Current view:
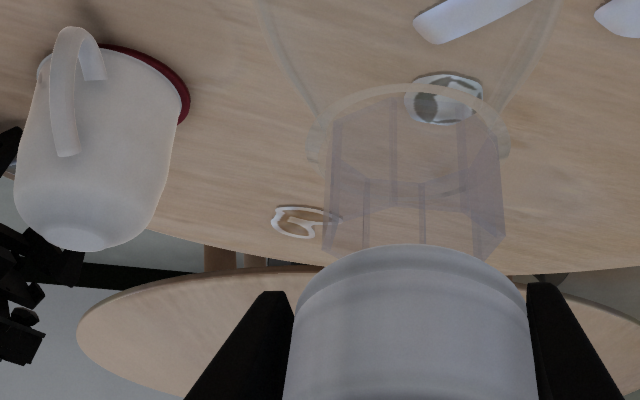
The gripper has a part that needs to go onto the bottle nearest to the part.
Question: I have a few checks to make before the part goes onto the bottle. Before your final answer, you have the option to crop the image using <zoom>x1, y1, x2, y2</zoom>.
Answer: <zoom>250, 40, 610, 400</zoom>
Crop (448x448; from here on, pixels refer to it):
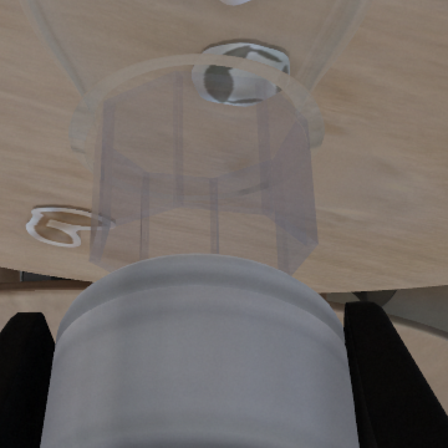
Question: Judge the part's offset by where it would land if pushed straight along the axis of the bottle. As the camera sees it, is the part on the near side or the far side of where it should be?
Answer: the far side
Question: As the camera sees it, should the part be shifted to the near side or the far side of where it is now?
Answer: the near side
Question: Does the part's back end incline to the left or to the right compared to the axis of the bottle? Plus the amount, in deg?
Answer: Left, 1°
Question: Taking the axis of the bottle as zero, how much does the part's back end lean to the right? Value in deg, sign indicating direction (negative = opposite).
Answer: -1
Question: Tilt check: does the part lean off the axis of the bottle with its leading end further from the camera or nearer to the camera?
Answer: Further
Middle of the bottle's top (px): (199, 253)
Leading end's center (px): (199, 332)
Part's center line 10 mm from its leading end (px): (198, 410)
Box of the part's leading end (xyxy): [64, 245, 339, 401]
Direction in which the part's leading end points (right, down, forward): [0.09, -0.73, 0.68]
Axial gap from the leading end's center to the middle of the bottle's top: 9 mm
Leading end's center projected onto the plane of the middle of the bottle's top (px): (198, 259)
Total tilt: 16°
